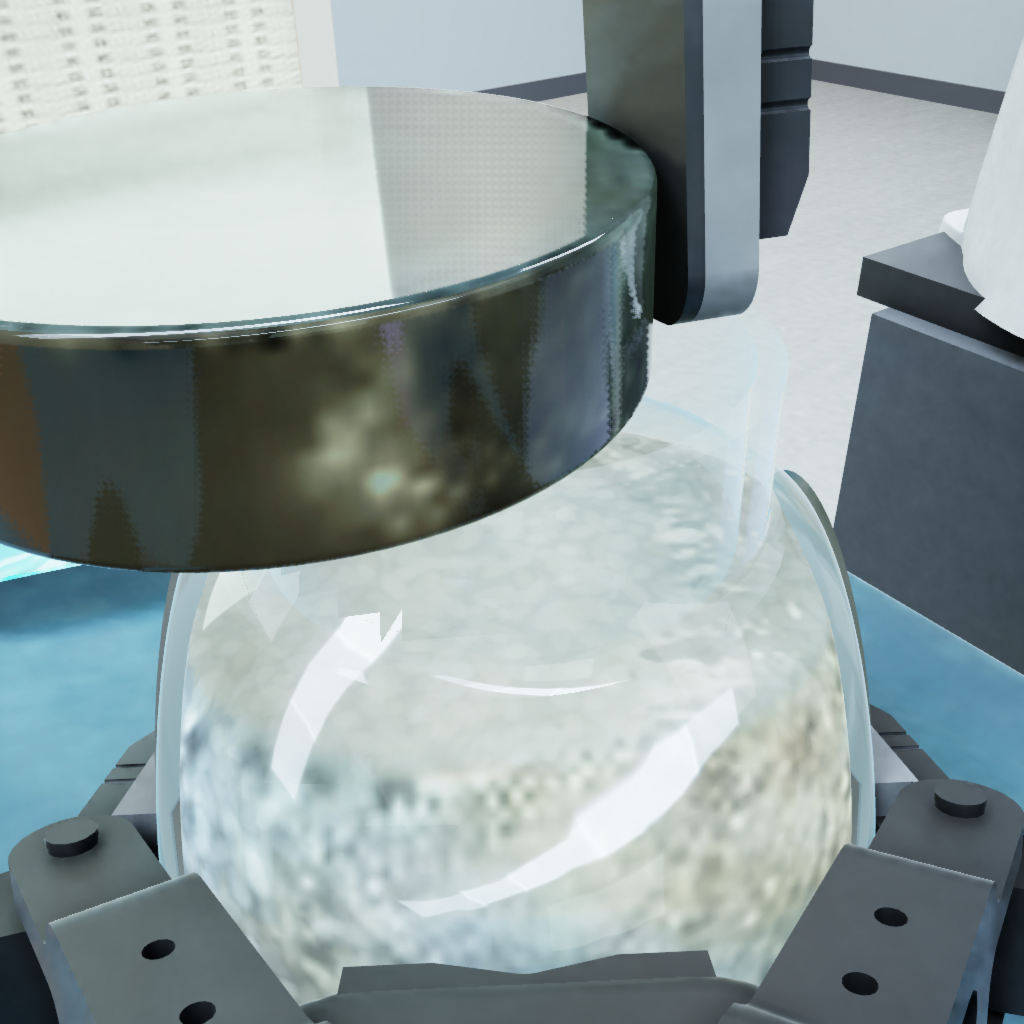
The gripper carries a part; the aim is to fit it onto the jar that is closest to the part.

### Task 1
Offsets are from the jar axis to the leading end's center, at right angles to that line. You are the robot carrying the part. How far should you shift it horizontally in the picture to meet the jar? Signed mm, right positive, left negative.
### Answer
+19.8 mm

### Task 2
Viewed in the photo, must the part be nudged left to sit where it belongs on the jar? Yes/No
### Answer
No

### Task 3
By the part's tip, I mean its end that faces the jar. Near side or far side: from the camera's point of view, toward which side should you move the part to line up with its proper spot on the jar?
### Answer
Far side

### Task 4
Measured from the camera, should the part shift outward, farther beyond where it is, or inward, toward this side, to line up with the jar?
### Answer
Outward

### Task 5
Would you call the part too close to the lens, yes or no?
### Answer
Yes
